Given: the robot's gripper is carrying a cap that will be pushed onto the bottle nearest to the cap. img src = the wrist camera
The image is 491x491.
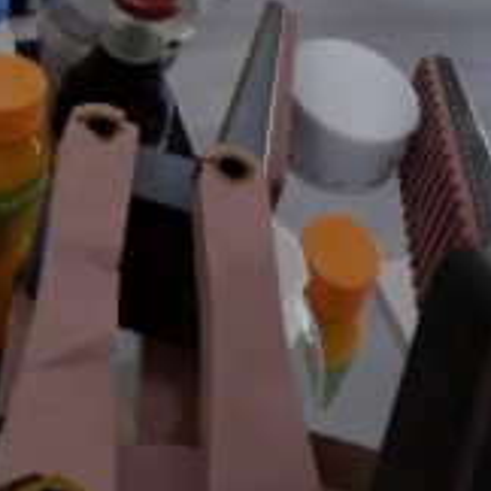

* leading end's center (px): (329, 136)
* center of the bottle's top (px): (257, 259)
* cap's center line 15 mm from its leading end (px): (354, 84)
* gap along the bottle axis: 35 mm
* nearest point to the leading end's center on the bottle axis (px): (307, 152)
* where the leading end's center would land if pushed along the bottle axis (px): (279, 241)
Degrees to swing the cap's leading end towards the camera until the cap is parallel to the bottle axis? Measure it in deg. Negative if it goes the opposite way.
0
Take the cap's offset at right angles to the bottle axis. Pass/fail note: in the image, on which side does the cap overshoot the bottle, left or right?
Right
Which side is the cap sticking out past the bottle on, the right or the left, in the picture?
right
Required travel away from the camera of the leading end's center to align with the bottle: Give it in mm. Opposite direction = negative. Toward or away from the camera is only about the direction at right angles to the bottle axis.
-7
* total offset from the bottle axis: 8 mm
